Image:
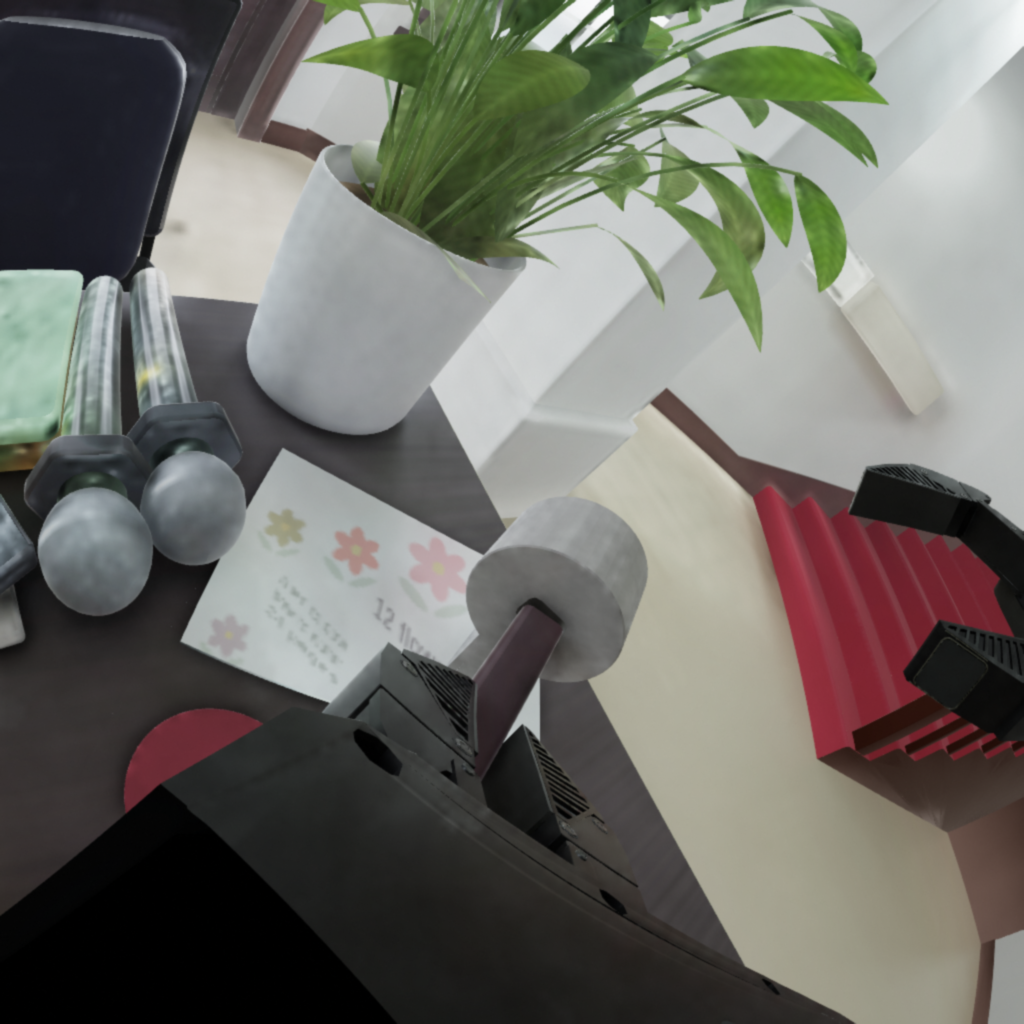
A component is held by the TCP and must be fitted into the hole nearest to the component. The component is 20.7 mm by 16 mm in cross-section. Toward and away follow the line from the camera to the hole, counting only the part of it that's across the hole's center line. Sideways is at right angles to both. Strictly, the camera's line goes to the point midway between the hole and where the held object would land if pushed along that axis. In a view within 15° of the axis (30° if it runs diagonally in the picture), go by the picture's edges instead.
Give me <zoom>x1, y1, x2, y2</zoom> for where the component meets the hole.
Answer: <zoom>440, 570, 630, 760</zoom>
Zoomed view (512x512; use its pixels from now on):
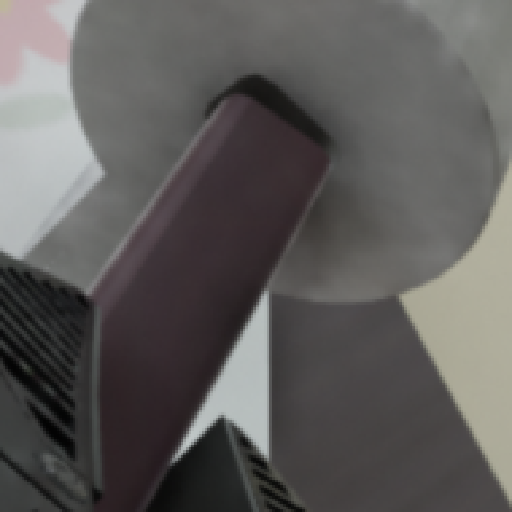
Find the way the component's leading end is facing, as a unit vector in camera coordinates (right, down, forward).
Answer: [0.36, -0.34, 0.87]
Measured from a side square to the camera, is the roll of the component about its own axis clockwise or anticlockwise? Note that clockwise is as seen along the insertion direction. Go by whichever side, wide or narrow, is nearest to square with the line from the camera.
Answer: Clockwise
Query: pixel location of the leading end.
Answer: [262, 153]
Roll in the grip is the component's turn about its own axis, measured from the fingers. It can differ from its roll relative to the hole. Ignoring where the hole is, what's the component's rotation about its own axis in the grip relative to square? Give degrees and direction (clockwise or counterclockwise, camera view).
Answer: 9° counterclockwise
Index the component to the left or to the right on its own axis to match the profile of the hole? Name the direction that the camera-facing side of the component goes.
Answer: Right
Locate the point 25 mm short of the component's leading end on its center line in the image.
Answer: [208, 241]
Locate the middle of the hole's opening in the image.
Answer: [272, 135]
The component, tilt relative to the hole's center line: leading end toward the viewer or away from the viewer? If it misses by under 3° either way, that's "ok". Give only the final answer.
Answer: Away
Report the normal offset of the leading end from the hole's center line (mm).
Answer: 0.8 mm
